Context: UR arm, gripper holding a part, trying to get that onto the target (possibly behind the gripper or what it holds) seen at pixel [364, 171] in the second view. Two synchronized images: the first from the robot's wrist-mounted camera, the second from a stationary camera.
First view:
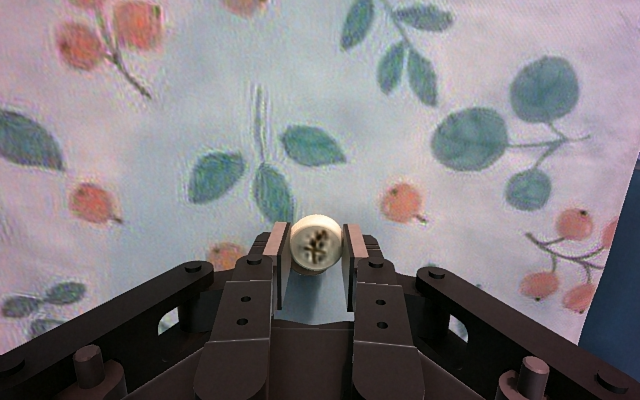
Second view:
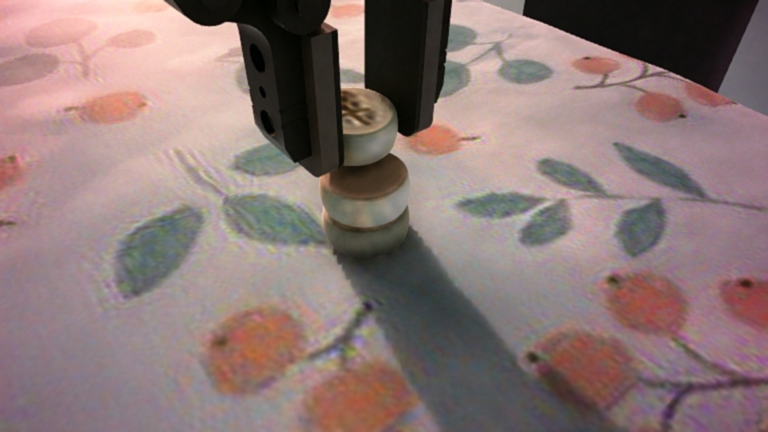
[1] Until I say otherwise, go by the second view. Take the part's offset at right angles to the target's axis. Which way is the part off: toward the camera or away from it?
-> Away from the camera, 10.5 mm.
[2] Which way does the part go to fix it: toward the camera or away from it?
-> Toward the camera, 10.5 mm.
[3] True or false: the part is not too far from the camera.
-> False
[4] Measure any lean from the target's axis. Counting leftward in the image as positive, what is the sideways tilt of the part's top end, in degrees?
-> -4°
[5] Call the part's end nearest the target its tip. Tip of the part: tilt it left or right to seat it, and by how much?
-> Right by 4°
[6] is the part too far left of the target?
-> yes
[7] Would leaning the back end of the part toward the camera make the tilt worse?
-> Yes
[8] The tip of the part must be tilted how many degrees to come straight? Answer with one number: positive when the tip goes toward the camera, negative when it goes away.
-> +4°
